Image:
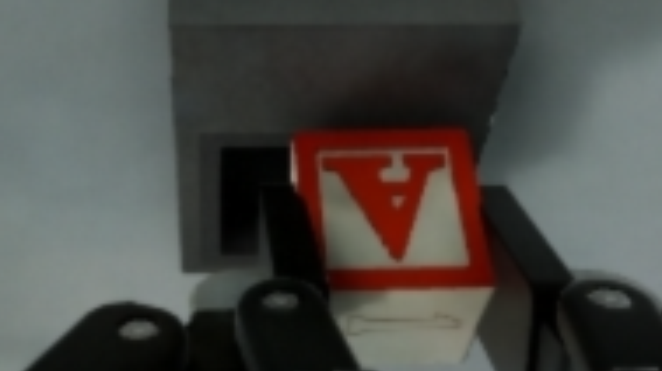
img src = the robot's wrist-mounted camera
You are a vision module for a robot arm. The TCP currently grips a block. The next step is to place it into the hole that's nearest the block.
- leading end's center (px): (371, 175)

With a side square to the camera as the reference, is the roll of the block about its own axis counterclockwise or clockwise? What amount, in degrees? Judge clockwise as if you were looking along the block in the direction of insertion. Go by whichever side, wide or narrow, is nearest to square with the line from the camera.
clockwise, 9°

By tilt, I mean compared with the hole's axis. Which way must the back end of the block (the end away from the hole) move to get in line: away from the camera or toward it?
Toward it

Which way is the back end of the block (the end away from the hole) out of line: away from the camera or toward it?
Away from the camera
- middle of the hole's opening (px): (311, 204)
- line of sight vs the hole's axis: 55°
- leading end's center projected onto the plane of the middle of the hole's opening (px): (370, 168)
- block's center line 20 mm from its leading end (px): (384, 274)
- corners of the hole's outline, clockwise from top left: (220, 146), (417, 146), (391, 254), (219, 255)

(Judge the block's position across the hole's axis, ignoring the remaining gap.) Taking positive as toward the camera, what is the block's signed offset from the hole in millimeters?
+9.6 mm
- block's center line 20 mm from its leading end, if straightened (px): (384, 269)

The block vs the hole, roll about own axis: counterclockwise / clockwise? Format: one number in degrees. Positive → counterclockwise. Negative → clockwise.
2
